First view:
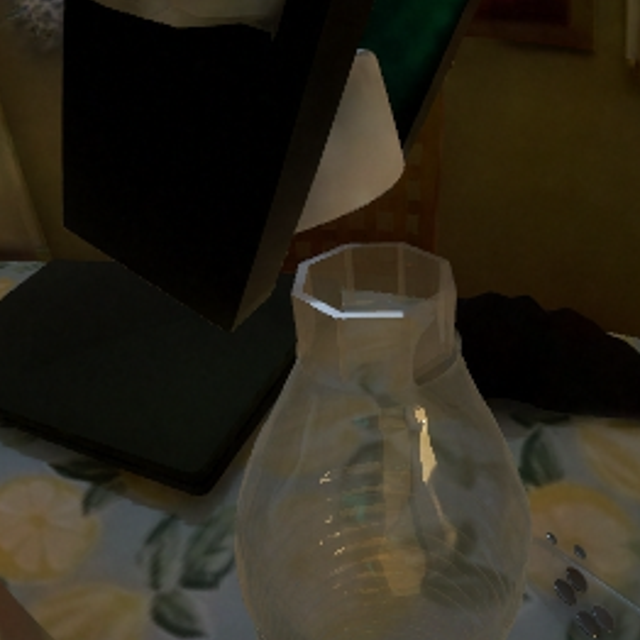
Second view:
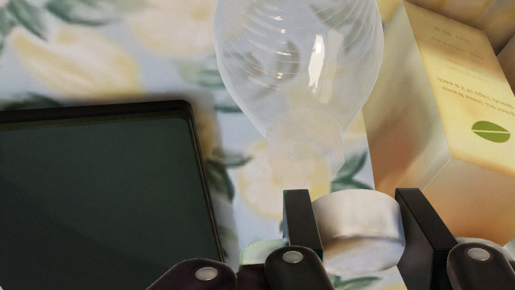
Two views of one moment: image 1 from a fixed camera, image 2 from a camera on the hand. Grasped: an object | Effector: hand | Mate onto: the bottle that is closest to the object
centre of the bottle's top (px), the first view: [374, 275]
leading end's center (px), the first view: [279, 200]
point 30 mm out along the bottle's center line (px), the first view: [358, 51]
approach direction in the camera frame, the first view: [0.13, 0.74, 0.66]
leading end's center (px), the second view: [350, 212]
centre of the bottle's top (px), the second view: [305, 162]
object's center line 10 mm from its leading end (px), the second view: [354, 244]
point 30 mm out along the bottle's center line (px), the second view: [310, 244]
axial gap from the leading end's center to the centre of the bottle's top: 15 mm
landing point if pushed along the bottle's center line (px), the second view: [346, 174]
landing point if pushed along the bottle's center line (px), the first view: [295, 314]
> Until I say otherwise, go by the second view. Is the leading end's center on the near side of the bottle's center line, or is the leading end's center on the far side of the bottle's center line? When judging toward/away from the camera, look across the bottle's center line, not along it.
far side
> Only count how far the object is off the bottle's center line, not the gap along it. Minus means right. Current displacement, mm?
-12 mm
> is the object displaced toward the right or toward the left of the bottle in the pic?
toward the right
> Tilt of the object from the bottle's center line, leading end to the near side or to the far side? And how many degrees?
near side, 10 degrees
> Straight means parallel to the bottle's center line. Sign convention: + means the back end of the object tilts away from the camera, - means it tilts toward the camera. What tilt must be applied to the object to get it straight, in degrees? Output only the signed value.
-10
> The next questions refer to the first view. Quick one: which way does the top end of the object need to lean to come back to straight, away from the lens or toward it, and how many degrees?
Toward the lens, 3°
